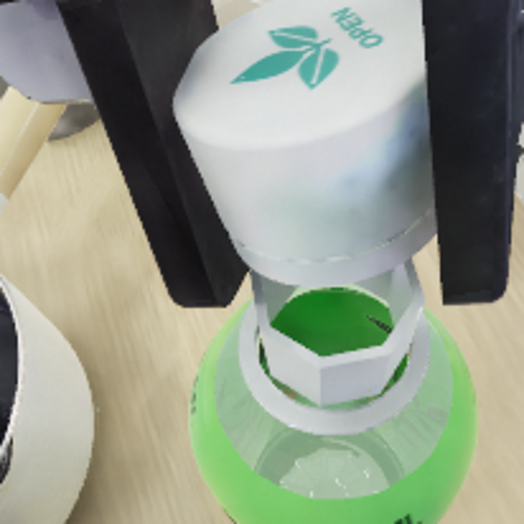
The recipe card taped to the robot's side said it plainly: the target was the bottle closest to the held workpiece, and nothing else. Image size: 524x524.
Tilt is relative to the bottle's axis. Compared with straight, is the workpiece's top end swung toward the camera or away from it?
The top end is swung away from the camera.
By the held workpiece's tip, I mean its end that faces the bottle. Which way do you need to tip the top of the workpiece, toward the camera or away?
toward
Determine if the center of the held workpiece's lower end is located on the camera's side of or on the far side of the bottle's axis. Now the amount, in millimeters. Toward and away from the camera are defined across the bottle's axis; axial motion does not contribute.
far side, 8.1 mm
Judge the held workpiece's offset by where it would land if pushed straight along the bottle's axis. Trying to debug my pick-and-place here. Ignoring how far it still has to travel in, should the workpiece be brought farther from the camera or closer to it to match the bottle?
Closer
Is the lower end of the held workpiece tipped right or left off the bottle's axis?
right
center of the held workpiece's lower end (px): (338, 201)
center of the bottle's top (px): (335, 285)
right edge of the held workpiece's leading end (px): (455, 183)
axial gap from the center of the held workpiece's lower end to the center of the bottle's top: 8.3 mm
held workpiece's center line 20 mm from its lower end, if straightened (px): (342, 80)
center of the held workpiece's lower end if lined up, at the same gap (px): (336, 254)
